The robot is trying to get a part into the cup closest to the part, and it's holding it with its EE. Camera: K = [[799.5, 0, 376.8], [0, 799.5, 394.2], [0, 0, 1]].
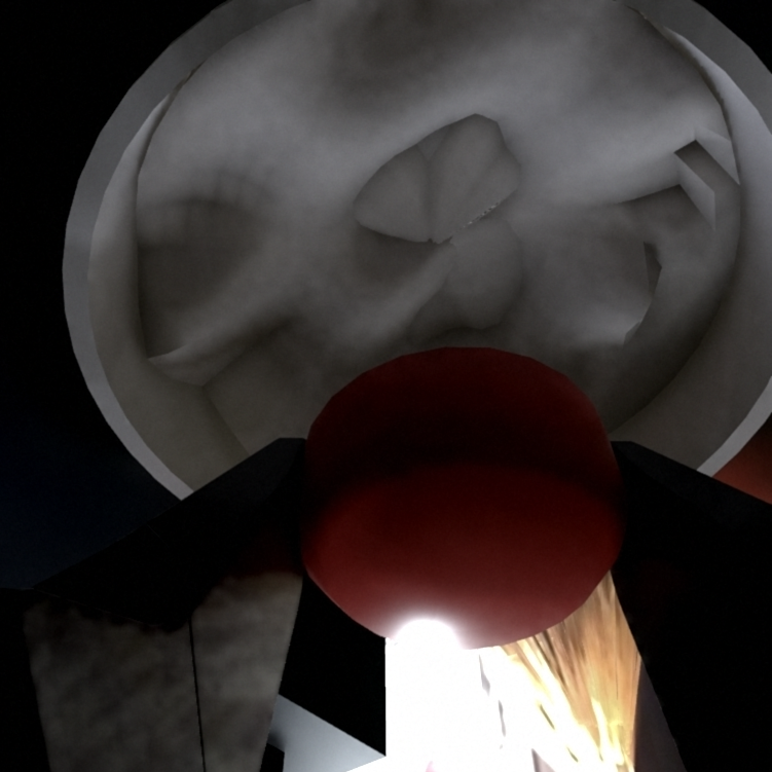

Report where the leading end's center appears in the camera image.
(453, 471)
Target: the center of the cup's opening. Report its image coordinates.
(439, 351)
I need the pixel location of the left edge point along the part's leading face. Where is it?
(303, 485)
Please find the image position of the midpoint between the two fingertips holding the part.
(437, 475)
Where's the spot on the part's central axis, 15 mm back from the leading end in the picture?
(463, 555)
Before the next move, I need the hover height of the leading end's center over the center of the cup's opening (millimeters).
20.2 mm
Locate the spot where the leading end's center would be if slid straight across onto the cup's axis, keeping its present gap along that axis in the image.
(448, 442)
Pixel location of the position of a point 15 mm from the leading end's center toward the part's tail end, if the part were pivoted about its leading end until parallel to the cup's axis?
(462, 558)
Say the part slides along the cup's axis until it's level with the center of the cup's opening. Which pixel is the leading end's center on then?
(444, 379)
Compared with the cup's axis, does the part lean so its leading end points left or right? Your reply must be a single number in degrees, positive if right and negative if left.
0
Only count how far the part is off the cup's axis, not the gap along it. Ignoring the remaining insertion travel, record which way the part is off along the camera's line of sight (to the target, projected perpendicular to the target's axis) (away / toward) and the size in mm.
Away, 5.5 mm
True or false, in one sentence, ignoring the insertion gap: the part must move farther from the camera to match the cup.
False, it must not move farther from the camera.
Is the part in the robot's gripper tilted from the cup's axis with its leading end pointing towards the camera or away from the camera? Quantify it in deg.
Away, 2°
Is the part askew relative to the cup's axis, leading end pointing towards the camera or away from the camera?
Away
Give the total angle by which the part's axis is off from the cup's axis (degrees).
2°
